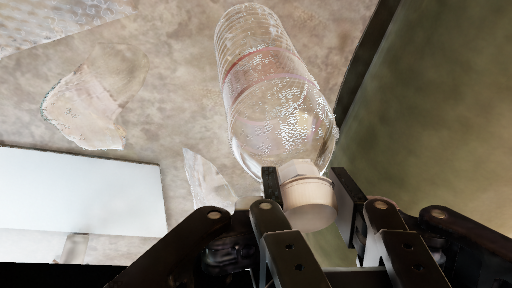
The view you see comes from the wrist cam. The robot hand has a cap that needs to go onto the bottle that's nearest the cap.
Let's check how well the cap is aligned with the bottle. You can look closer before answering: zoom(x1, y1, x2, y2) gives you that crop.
zoom(240, 90, 390, 240)
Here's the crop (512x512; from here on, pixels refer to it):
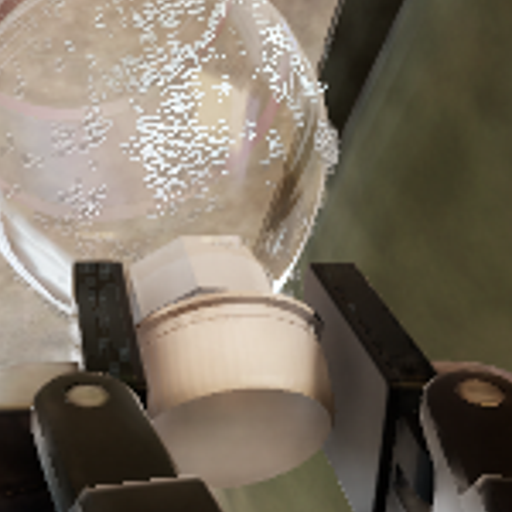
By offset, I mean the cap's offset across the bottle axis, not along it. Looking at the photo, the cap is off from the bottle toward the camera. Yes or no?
Yes
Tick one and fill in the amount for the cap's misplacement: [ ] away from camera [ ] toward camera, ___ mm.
Toward camera, 11 mm
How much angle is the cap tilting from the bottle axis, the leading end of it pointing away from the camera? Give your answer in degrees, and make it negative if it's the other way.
-6
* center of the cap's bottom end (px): (216,353)
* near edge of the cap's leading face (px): (195,293)
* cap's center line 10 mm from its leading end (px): (230,415)
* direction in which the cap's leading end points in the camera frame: [-0.09, -0.74, 0.66]
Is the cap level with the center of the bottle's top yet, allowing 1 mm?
no
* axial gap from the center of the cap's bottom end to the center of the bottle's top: 11 mm
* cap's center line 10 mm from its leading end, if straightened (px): (236,409)
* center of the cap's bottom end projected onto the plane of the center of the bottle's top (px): (197,295)
